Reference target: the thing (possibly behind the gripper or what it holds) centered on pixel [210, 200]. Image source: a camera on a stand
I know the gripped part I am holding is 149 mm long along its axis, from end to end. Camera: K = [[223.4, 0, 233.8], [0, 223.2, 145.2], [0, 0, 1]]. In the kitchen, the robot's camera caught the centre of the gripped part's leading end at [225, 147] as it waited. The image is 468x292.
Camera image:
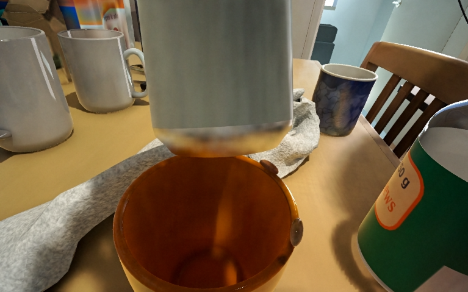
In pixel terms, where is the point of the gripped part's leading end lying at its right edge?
[278, 143]

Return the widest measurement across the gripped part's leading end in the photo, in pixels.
111 px

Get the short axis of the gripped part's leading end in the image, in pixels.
19 px

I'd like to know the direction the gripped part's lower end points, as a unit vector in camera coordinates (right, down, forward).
[0.06, 0.98, 0.17]

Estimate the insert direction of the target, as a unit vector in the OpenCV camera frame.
[-0.08, 0.82, 0.57]

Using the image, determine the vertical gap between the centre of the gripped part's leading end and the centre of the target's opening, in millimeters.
28.7 mm

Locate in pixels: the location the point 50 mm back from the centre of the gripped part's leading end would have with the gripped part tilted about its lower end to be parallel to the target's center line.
[233, 15]

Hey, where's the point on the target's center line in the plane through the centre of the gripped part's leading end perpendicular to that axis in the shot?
[212, 153]

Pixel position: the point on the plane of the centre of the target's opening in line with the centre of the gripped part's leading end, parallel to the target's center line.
[222, 192]

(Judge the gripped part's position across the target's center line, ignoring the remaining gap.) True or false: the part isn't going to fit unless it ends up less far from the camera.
True

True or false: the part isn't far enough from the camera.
False

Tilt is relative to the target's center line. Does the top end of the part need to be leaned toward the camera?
Yes

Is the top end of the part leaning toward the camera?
No

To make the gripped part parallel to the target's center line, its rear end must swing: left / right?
right

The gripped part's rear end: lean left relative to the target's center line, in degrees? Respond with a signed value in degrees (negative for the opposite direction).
7
